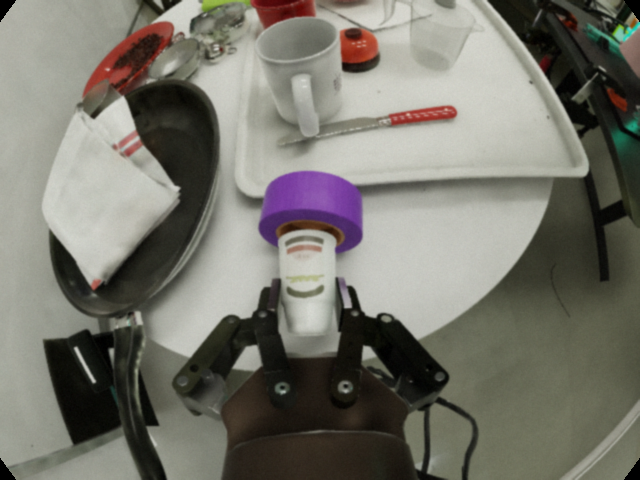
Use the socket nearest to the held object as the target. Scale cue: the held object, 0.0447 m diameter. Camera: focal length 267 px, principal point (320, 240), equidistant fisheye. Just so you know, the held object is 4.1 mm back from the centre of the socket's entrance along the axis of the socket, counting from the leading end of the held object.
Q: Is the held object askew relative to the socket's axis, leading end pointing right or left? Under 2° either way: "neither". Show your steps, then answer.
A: Leading end at (307, 241)
50 mm back along its center line: (308, 306)
If it were straight, that would be at (301, 306)
The difference has a component of 7.1 px right
At about 1.41 px/mm, that's 7.1 / 1.41 = 5.0 mm
Its rear end leans asin(5.0 / 50) = 6° that way, so its leading end points left
So: left
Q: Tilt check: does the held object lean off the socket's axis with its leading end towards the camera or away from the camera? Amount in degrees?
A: 0°
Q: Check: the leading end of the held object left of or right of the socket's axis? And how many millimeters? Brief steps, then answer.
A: Leading end at (307, 241), socket at (310, 236)
Gap along the axis ≈ 4.1 mm
Pushed straight in, it lands at (307, 236)
Its miss has a component of 2.6 px left
Scale that way ≈ 1.29 px/mm
Offset = 2.6 / 1.29 = 2.0 mm
So: left, 2.0 mm
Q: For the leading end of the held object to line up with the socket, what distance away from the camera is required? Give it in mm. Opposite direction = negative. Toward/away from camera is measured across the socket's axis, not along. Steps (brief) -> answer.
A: Leading end at (307, 241), socket at (310, 236)
Gap along the axis ≈ 4.1 mm
Pushed straight in, it lands at (307, 236)
Its miss has a component of 0.5 px away from the camera
Scale that way ≈ 0.54 px/mm
Offset = 0.5 / 0.54 = 0.9 mm
So: -0.9
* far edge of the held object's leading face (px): (306, 252)
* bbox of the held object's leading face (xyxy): [278, 228, 336, 252]
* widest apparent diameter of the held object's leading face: 58 px
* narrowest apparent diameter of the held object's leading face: 23 px
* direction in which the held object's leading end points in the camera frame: [-0.04, -0.92, 0.40]
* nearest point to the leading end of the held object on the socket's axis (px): (309, 241)
